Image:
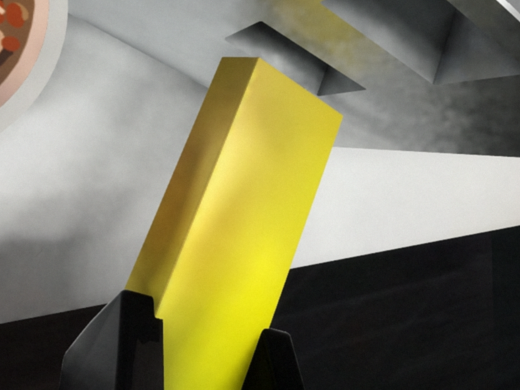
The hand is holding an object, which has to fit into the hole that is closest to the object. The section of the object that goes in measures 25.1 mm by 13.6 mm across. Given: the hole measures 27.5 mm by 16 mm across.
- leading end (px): (284, 83)
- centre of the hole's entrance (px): (293, 63)
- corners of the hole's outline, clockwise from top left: (220, 37), (261, 21), (369, 91), (317, 96)
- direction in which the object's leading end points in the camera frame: [0.38, -0.91, 0.18]
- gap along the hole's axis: 0.0046 m
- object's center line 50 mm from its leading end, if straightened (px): (188, 339)
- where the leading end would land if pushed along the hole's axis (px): (292, 63)
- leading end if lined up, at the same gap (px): (285, 84)
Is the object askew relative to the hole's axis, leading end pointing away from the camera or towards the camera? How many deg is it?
towards, 2°
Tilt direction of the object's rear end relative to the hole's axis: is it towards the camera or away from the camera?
away
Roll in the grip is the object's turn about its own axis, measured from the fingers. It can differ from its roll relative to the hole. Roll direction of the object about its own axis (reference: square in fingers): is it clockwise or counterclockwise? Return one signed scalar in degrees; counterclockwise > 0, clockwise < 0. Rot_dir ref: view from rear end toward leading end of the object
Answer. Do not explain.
-7
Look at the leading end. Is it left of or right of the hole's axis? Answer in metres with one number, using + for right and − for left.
-0.0003
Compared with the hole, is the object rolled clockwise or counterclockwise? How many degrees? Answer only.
clockwise, 9°
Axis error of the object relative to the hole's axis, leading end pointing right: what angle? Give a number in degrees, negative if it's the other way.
1
